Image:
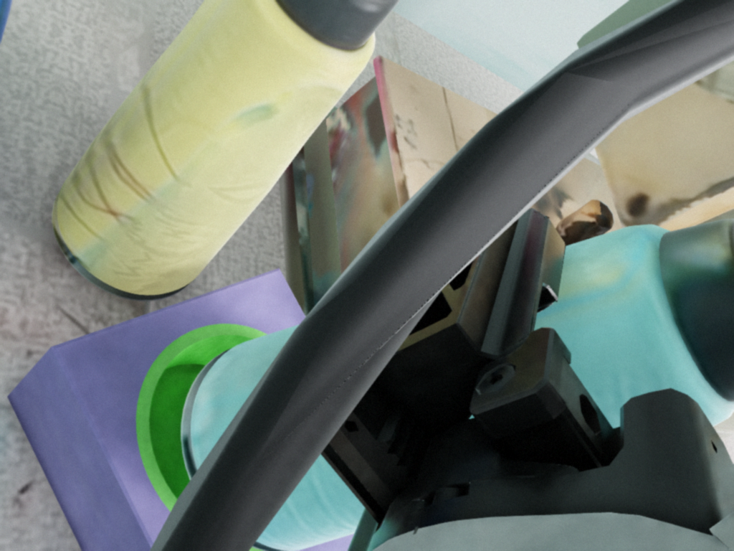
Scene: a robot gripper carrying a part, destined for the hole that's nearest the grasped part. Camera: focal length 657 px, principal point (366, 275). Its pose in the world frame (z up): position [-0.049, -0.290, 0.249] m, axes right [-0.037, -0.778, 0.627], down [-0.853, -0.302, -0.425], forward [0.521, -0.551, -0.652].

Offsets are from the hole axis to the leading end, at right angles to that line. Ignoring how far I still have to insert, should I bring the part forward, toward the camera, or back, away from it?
I should bring it forward.
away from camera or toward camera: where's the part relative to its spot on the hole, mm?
away from camera, 3.5 mm
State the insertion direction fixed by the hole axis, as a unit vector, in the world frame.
[0.00, 0.00, -1.00]
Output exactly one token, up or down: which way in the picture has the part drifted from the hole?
down
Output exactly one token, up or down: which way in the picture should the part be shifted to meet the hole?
up
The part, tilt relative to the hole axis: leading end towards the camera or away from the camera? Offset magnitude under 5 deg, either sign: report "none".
none
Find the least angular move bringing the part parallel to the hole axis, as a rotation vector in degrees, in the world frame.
[-5, 4, 0]
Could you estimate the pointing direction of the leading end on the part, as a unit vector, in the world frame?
[0.07, 0.09, -0.99]
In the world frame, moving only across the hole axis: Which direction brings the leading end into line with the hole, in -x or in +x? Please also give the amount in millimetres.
+x, 3.8 mm
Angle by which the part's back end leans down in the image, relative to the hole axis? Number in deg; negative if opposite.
6.0
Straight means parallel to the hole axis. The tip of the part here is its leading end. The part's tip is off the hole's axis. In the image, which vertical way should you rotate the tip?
Down
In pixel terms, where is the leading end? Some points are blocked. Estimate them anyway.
(269, 443)
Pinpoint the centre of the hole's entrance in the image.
(248, 433)
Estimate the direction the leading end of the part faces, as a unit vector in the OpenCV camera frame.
[-0.70, 0.34, 0.63]
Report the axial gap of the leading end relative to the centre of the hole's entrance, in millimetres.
4.1 mm
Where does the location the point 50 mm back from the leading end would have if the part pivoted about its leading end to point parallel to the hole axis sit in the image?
(356, 401)
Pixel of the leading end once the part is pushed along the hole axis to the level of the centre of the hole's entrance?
(263, 446)
